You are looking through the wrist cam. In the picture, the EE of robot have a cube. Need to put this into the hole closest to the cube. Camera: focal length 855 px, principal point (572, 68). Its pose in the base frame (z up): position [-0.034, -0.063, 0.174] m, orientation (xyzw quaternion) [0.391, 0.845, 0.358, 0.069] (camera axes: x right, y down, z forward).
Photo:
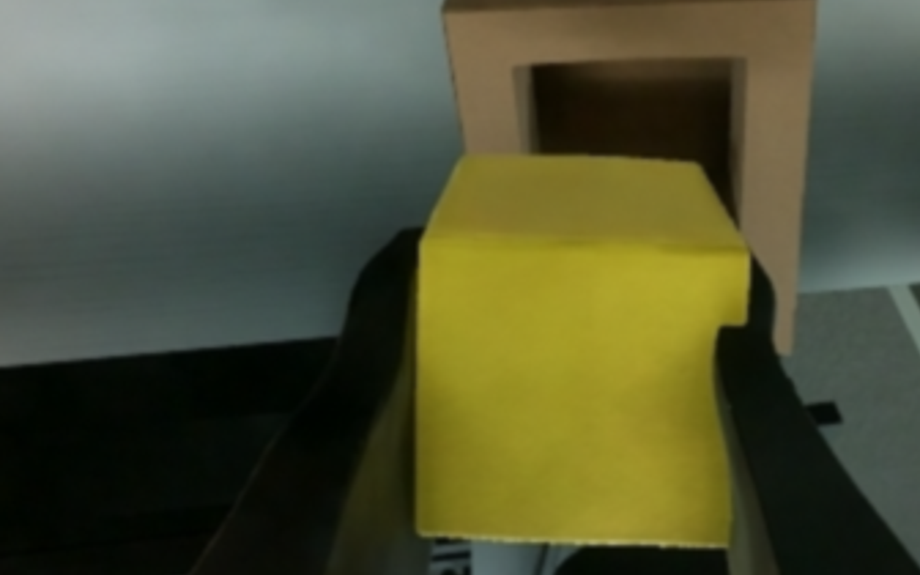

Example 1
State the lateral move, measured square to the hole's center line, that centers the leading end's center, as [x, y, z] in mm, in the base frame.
[-5.9, 5.0, 1.6]

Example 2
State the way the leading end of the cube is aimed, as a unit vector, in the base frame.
[0.28, 0.49, -0.82]

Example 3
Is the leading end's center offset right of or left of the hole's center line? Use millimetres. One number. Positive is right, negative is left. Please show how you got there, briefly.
Leading end at (577, 269), hole at (631, 155)
Gap along the axis ≈ 27.7 mm
Pushed straight in, it lands at (586, 157)
Its miss has a component of 45.6 px left
Scale that way ≈ 5.81 px/mm
Offset = 45.6 / 5.81 = 7.8 mm
Final answer: -7.8

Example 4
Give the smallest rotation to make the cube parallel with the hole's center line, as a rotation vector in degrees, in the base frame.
[-13, 16, 5]

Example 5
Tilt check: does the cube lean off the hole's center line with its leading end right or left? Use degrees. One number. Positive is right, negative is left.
-2

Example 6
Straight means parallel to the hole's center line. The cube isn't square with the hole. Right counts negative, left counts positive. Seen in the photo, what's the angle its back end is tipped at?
-2°

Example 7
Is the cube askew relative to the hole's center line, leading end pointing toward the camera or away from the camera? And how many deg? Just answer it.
away, 21°

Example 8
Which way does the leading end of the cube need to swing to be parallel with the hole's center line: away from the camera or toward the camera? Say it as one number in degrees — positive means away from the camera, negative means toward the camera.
-21

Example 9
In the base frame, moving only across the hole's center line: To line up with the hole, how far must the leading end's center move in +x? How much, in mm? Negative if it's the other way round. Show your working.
Move right ≈ 7.9 mm, along [-0.68, 0.70, 0.22]
Move away from the camera ≈ -0.8 mm, along [0.74, 0.64, 0.21]
x: 7.9 × -0.68 + -0.8 × 0.74 = -6.0 mm
Final answer: -6.0

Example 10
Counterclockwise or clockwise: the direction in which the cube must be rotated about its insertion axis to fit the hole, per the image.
counterclockwise

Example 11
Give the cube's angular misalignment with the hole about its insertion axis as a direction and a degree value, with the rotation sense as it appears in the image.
clockwise 5 deg

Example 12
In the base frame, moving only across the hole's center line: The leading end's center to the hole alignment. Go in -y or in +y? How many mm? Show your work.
Move right ≈ 7.9 mm, along [-0.68, 0.70, 0.22]
Move away from the camera ≈ -0.8 mm, along [0.74, 0.64, 0.21]
y: 7.9 × 0.7 + -0.8 × 0.64 = 5.0 mm
Final answer: +y, 5.0 mm

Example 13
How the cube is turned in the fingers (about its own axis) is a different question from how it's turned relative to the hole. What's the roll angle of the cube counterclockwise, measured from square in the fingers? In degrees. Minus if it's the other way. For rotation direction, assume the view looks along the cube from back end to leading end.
-5

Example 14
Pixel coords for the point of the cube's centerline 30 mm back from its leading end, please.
(572, 374)

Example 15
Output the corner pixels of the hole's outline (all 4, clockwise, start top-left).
(509, 63), (747, 54), (742, 238), (532, 241)

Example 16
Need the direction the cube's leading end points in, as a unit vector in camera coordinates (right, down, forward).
[0.02, -0.16, 0.99]

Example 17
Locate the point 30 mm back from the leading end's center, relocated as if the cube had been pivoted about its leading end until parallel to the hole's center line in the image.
(562, 452)
